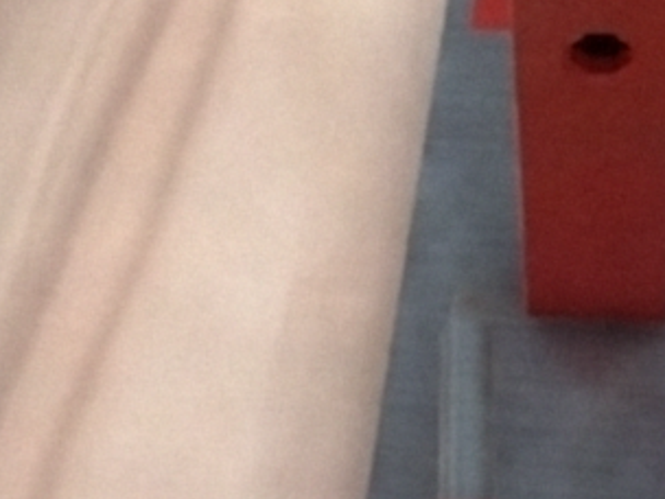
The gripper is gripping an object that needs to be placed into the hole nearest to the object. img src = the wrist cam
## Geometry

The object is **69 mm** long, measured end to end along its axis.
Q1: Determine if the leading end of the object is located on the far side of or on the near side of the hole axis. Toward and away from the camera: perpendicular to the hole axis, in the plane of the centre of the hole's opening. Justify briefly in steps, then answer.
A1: Leading end at x=467, y=295, hole at x=600, y=59
Gap along the axis ≈ 28.3 mm
Pushed straight in, it lands at x=490, y=117
Its miss has a component of 68.9 px to the far side
Scale that way ≈ 5.28 px/mm
Offset = 68.9 / 5.28 = 13.0 mm
So: far side
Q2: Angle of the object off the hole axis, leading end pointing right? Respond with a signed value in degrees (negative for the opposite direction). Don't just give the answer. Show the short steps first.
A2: Leading end at x=467, y=295
20 mm back along its center line: x=467, y=438
If it were straight, that would be at x=448, y=444
The difference has a component of 18.6 px right
At about 9.08 px/mm, that's 18.6 / 9.08 = 2.0 mm
Its tail end leans asin(2.0 / 20) = 6° that way, so its leading end points left
So: -6
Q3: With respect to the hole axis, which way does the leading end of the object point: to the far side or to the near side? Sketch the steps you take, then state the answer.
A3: If it were straight, the object would be seen about 55° from end-on
It's seen about 51° from end-on
Its tail end leans 55 - 51 = 4° to the near side, so its leading end points to the far side
So: far side
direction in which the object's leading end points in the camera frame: [-0.04, -0.69, 0.72]
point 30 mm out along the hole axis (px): x=587, y=252
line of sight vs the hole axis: 46 degrees
